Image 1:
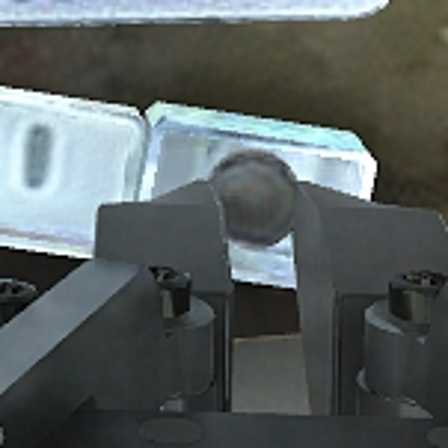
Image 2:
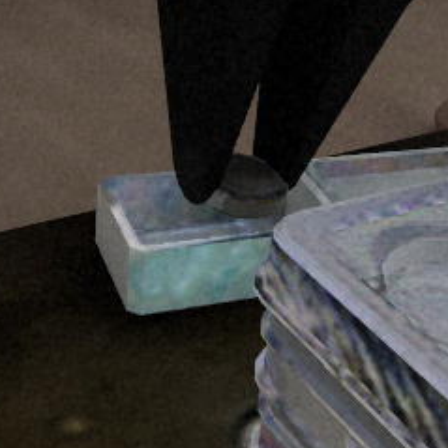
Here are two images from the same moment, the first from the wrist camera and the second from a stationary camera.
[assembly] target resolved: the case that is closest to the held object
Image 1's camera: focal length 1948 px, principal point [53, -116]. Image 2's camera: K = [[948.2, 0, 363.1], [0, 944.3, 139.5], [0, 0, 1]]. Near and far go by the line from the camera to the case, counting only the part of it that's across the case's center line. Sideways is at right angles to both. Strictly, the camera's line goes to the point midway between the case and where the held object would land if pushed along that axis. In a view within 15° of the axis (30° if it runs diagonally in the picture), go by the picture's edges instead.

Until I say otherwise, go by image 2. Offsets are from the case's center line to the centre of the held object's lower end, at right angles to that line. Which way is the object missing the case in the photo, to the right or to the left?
It's missing it to the right.

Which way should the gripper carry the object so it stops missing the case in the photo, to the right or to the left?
It should carry it to the left.

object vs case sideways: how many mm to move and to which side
1.6 mm, left

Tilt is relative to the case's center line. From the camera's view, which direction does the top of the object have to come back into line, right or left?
Left

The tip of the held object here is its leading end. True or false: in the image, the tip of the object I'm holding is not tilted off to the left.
False

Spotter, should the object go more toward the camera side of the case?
No
